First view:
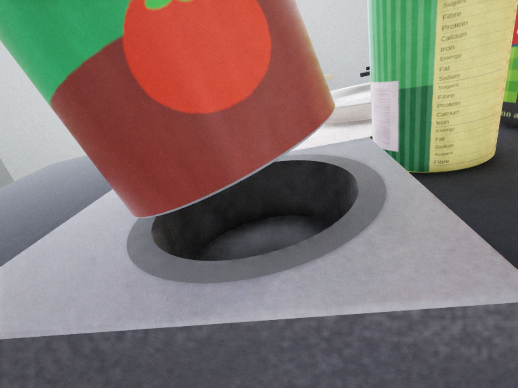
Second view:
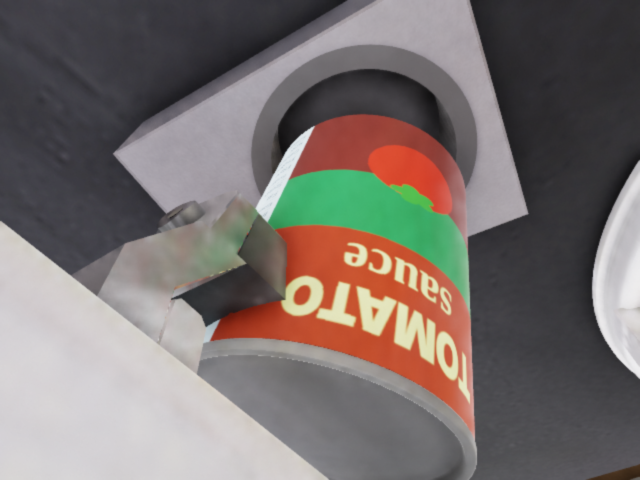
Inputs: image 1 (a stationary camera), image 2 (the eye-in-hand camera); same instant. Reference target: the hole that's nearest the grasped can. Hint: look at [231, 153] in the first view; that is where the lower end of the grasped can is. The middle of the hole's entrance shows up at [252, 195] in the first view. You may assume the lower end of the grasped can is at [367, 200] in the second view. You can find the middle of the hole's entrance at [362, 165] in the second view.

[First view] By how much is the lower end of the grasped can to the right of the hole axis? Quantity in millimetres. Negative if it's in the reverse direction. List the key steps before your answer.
Leading end at [231, 153], hole at [252, 195]
Gap along the axis ≈ 16.6 mm
Pushed straight in, it lands at [244, 203]
Its miss has a component of 9.3 px to the left
Scale that way ≈ 3.06 px/mm
Offset = 9.3 / 3.06 = 3.0 mm
So: -3.0
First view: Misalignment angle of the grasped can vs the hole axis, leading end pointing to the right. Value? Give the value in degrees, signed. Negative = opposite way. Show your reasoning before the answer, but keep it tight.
Leading end at [231, 153]
30 mm back along its center line: [175, 51]
If it were straight, that would be at [201, 40]
The difference has a component of 28.5 px to the left
At about 3.93 px/mm, that's 28.5 / 3.93 = 7.3 mm
Its tail end leans asin(7.3 / 30) = 14° that way, so its leading end points to the right
So: 14
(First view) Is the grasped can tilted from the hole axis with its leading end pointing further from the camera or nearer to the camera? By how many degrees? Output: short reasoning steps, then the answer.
If it were straight, the grasped can would be seen about 76° from end-on
It's seen about 80° from end-on
Its tail end leans 80 - 76 = 4° further from the camera, so its leading end points nearer to the camera
So: Nearer, 4°
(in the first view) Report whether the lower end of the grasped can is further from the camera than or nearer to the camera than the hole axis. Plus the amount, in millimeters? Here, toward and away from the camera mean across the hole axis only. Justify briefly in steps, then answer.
The first view: leading end at [231, 153], hole at [252, 195]
The second view: leading end at [367, 200], hole at [362, 165]
Let g be the gap along the axis, d the offset away from the first view's camera, and s the offset to the right in the first view
s ≈ -3.0 mm
In the first view it looks 13.6 mm out along the axis: 0.92 g + 0.39 d + 0.01 s = 13.6
In the second view it looks 12.1 mm out along the axis: 0.45 g - 0.77 d - 0.45 s = 12.1
Solving: g = 16.6 mm, d = -4.2 mm
So: Nearer, 4.2 mm
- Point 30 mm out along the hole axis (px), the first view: [229, 103]
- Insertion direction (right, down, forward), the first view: [0.21, 0.89, 0.39]
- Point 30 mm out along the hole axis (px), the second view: [370, 209]
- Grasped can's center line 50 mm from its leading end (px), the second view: [338, 320]
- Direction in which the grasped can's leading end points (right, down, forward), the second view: [0.23, -0.67, 0.70]
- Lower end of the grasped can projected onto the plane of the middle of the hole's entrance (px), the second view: [363, 177]
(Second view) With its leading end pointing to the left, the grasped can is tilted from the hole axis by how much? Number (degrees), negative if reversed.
-14
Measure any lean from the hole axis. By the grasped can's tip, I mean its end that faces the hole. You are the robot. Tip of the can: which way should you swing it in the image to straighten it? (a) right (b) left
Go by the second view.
b
